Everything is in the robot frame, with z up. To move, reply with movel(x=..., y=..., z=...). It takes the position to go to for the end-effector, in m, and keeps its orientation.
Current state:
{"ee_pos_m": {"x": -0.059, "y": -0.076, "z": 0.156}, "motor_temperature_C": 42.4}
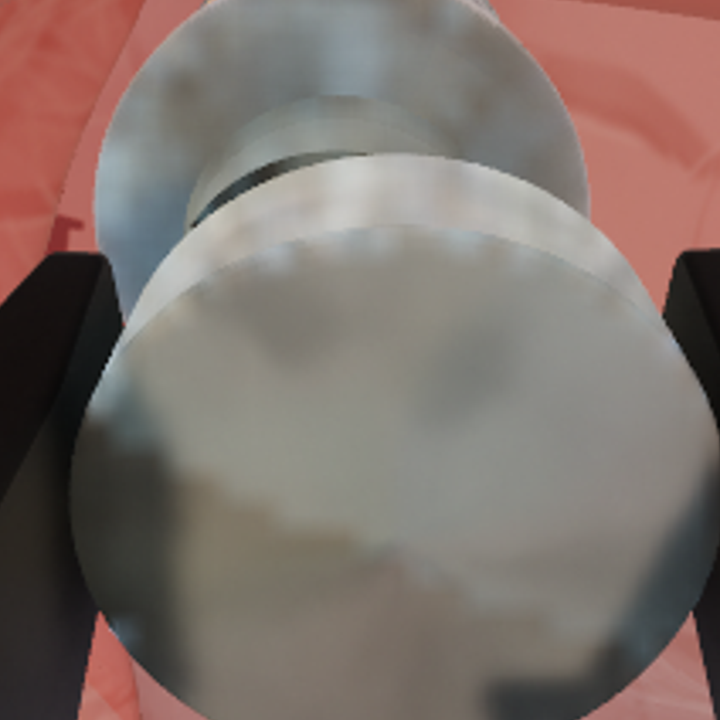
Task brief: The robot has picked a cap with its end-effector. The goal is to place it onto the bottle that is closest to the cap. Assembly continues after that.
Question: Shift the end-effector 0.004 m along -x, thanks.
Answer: movel(x=-0.063, y=-0.076, z=0.156)
